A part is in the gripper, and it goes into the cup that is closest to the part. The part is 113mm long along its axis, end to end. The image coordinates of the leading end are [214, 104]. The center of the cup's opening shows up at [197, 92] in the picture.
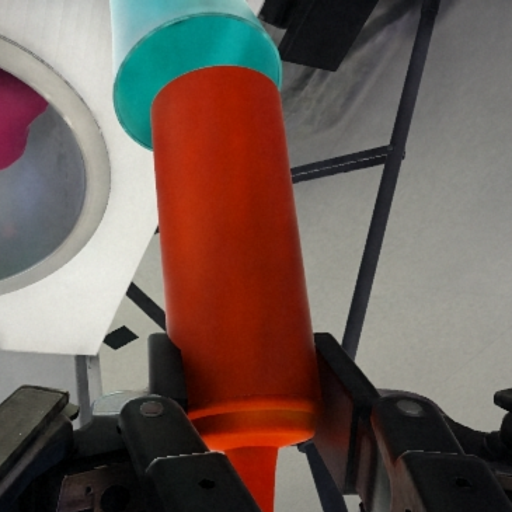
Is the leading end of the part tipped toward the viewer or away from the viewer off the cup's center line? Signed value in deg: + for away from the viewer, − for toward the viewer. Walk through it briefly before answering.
If it were straight, the part would be seen about 39° from end-on
It's seen about 55° from end-on
Its back end leans 55 - 39 = 16° away from the viewer, so its leading end points toward the viewer
=> -16
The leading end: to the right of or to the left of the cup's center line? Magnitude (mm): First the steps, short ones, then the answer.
Leading end at [214, 104], cup at [197, 92]
Gap along the axis ≈ 6.7 mm
Pushed straight in, it lands at [209, 90]
Its miss has a component of 12.0 px to the right
Scale that way ≈ 3.6 px/mm
Offset = 12.0 / 3.6 = 3.3 mm
=> 3.3 mm right
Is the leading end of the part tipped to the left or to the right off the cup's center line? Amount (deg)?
9° right
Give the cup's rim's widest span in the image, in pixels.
166
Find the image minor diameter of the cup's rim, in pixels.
132
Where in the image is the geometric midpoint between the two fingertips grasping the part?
[236, 367]
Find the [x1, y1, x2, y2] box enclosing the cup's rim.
[117, 17, 278, 154]
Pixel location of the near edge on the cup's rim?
[175, 22]
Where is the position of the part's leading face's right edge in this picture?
[279, 91]
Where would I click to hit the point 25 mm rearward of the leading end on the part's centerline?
[222, 184]
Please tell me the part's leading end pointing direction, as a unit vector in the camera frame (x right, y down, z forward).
[-0.04, -0.93, 0.36]
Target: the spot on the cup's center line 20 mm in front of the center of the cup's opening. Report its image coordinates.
[211, 137]
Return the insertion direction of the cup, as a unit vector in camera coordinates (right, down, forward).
[-0.11, -0.78, 0.62]
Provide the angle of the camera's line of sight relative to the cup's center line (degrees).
38
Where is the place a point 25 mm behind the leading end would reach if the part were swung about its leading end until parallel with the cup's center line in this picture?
[233, 165]
